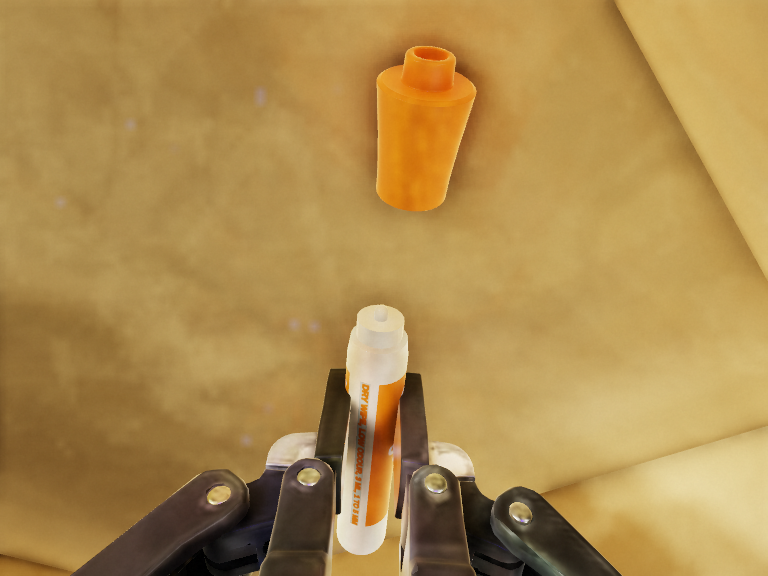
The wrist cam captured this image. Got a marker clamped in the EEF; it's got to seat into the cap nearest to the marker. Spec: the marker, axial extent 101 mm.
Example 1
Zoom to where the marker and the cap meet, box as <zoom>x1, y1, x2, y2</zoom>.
<zoom>180, 50, 570, 440</zoom>
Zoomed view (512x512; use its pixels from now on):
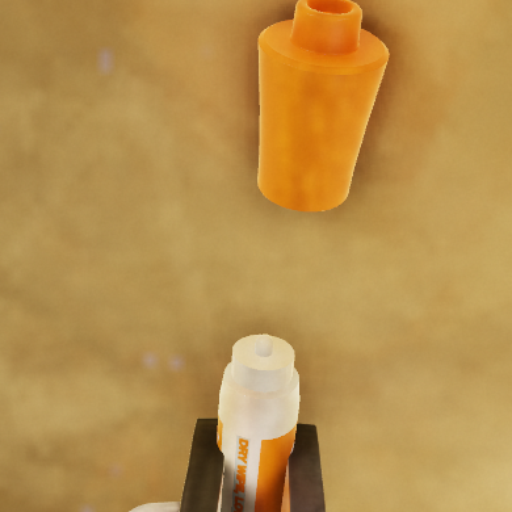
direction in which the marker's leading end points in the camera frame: [0.08, -0.85, -0.52]
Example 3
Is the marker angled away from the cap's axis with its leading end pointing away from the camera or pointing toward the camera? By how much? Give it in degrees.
away, 13.0°
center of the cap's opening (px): (303, 184)
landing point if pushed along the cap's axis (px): (282, 197)
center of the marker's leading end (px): (265, 335)
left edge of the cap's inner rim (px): (262, 179)
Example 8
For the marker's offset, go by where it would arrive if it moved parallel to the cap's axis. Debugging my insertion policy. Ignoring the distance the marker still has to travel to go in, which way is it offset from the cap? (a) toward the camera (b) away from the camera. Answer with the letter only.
a
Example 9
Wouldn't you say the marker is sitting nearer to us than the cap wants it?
Yes
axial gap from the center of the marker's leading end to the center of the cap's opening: 32.9 mm
